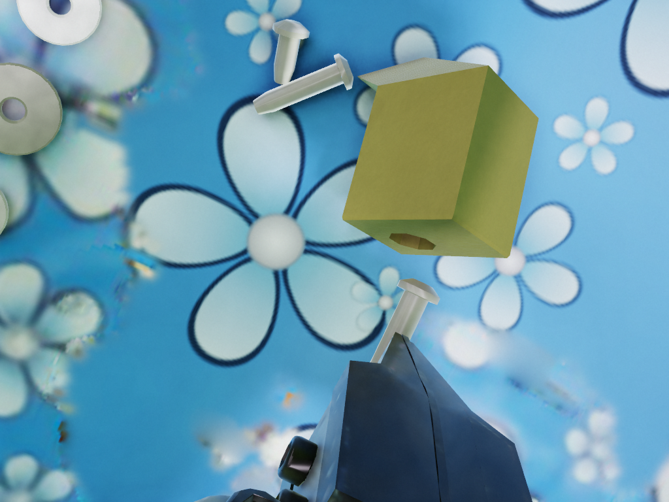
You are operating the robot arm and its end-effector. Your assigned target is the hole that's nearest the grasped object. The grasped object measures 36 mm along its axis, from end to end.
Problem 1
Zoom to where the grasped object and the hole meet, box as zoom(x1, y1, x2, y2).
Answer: zoom(350, 200, 510, 360)
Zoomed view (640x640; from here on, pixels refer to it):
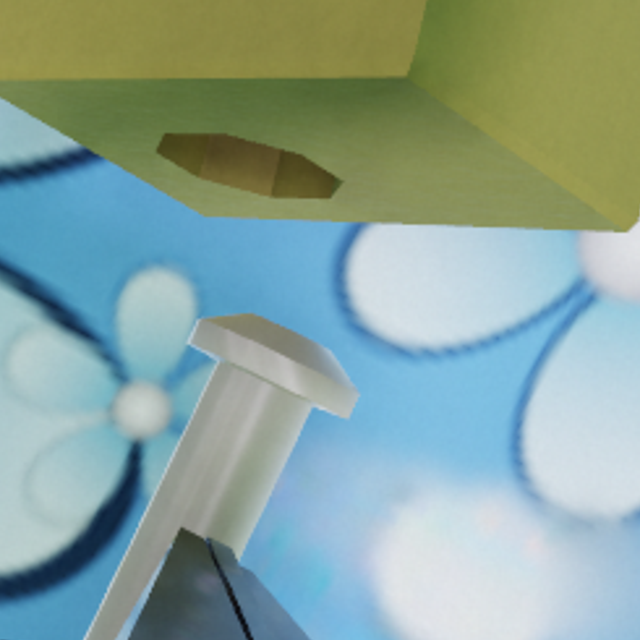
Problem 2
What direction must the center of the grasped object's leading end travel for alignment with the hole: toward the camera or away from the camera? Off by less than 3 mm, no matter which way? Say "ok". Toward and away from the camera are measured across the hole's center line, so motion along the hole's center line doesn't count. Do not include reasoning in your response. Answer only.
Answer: ok
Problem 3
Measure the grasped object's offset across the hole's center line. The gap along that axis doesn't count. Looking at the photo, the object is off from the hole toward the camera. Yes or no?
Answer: Yes
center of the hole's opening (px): (248, 166)
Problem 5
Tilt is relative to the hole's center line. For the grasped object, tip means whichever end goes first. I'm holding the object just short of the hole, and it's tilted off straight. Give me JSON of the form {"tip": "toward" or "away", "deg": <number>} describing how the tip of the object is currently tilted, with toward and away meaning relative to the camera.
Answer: {"tip": "toward", "deg": 10}
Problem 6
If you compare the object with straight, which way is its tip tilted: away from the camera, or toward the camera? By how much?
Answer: Toward the camera, 10 degrees
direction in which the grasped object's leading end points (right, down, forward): [0.44, -0.90, 0.03]
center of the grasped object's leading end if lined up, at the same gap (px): (211, 316)
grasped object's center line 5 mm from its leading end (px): (241, 431)
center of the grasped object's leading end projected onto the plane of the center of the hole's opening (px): (326, 179)
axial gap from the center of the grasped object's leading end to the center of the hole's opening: 7 mm
